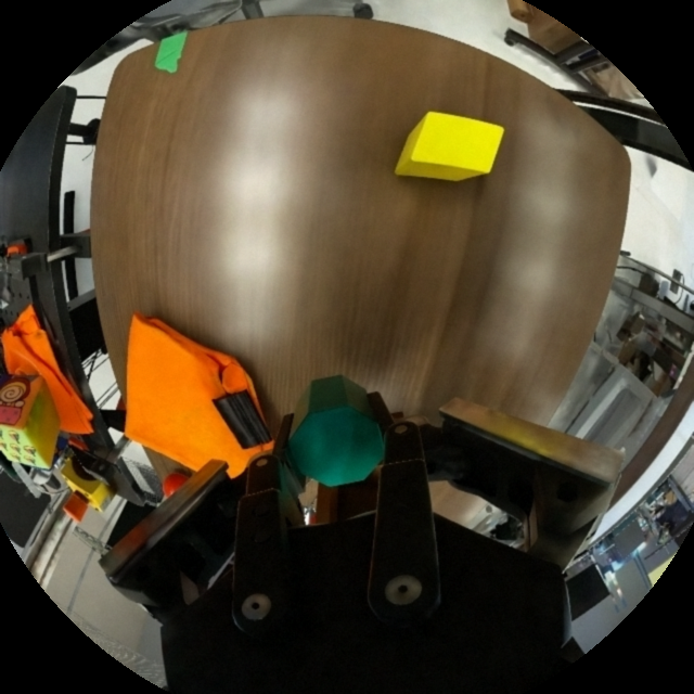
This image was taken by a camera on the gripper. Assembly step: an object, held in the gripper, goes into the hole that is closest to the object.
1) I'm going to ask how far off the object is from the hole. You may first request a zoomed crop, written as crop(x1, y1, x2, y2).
crop(240, 360, 470, 590)
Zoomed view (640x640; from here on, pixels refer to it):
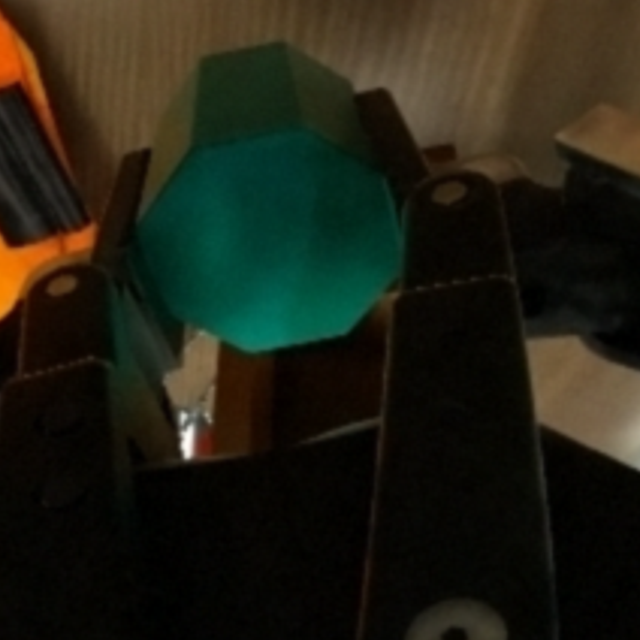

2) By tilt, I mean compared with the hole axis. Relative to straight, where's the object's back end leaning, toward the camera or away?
It's leaning away from the camera.

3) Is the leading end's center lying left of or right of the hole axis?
left

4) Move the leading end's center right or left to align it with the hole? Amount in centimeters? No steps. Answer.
right, 0.6 cm
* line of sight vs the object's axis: 54°
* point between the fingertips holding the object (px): [268, 163]
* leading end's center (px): [289, 274]

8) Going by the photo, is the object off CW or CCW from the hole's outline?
It's off 8° CCW.
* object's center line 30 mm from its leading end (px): [253, 127]
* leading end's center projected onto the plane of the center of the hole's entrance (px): [321, 382]
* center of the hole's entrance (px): [347, 377]
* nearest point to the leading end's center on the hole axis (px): [319, 267]
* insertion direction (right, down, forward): [0.17, 0.88, 0.45]
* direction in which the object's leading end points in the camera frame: [0.19, 0.96, 0.22]
